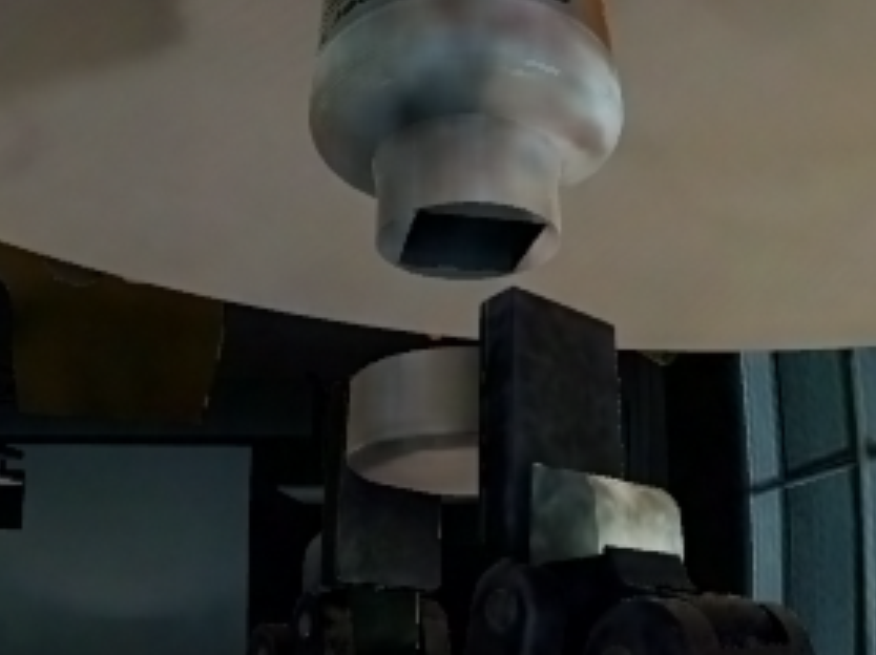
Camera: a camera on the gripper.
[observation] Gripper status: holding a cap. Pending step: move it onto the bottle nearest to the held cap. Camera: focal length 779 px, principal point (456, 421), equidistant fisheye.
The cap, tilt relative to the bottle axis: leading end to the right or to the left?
Right
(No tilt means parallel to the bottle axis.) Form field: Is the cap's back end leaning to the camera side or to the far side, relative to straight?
The back end leans 6° to the camera side.
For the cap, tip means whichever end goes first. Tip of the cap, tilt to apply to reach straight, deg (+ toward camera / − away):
6°
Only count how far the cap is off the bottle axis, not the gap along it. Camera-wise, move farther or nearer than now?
Nearer
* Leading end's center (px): (468, 394)
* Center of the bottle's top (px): (468, 244)
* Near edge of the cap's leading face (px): (468, 347)
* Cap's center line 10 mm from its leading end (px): (467, 452)
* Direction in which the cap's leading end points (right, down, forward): [0.02, -0.95, 0.31]
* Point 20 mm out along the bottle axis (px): (470, 359)
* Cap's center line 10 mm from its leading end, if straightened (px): (469, 453)
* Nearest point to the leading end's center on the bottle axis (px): (470, 383)
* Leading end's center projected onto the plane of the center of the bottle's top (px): (466, 262)
